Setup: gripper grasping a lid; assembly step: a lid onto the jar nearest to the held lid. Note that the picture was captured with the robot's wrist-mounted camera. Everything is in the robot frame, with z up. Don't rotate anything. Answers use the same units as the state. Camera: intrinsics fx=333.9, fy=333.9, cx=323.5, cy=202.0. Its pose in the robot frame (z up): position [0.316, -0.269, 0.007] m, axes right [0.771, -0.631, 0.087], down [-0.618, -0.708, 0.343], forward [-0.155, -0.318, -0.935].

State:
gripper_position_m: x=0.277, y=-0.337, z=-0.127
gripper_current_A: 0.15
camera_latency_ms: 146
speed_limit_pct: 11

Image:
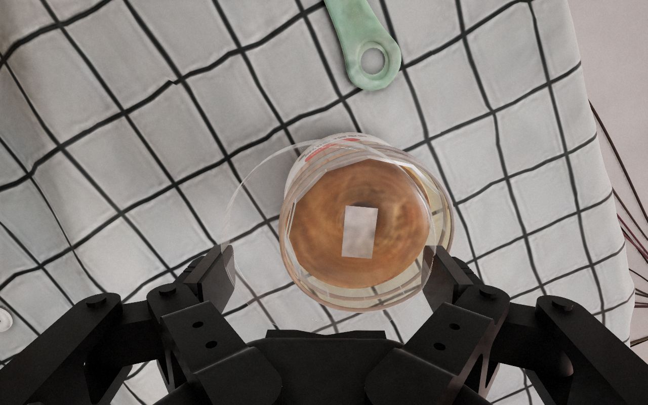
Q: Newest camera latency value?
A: 146 ms

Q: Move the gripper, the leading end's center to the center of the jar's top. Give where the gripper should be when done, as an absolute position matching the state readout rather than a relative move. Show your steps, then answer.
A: Now at x=0.277, y=-0.337, z=-0.127
Move by x=0.012, y=-0.017, z=-0.009
x: 0.277 + 0.012 = 0.289
y: -0.337 - 0.017 = -0.354
z: -0.127 - 0.009 = -0.136
Answer: x=0.289, y=-0.354, z=-0.136
